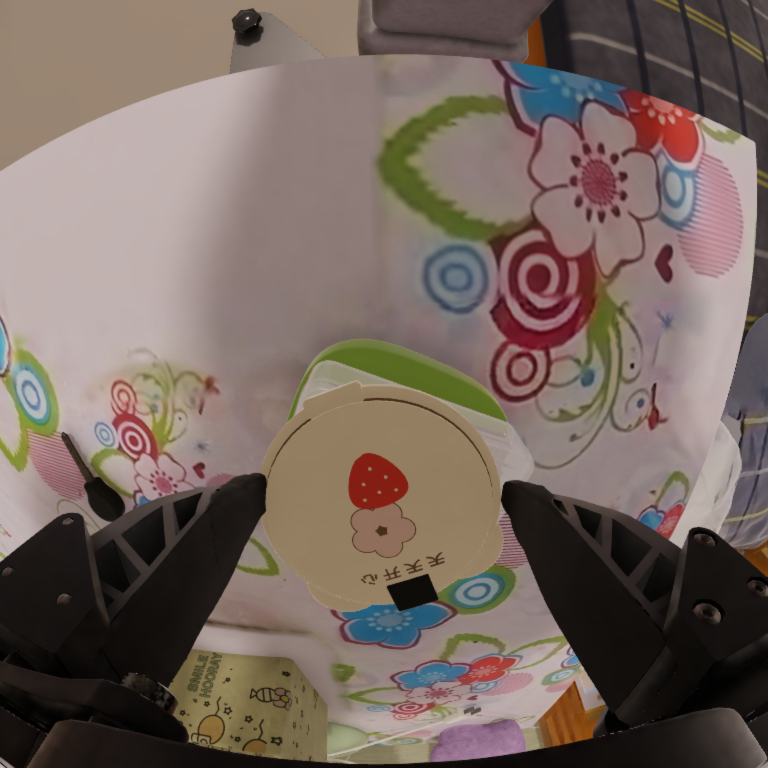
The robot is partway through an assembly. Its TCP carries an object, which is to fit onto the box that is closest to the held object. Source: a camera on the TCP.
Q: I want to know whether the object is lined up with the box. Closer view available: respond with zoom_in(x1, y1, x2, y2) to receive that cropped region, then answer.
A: zoom_in(100, 220, 560, 680)
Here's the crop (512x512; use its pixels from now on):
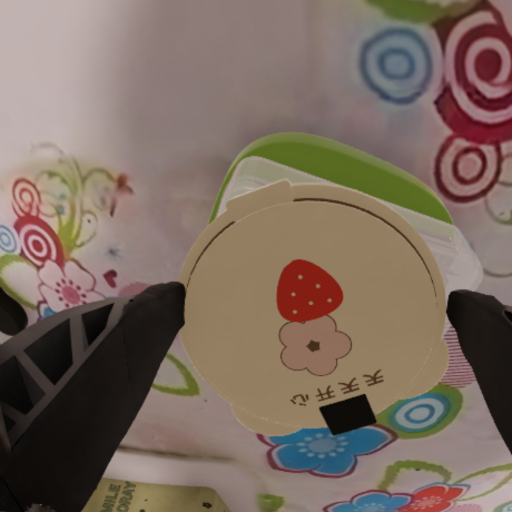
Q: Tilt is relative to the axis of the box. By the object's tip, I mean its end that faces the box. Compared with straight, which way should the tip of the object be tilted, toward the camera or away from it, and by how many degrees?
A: Toward the camera, 15°
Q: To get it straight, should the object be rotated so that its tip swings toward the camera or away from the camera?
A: Toward the camera
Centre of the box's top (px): (336, 298)
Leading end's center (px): (315, 324)
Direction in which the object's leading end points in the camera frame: [-0.01, -0.15, 0.99]
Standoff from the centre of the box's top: 12.3 mm
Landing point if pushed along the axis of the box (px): (314, 299)
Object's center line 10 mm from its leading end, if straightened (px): (315, 348)
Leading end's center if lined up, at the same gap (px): (339, 324)
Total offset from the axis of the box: 7.2 mm
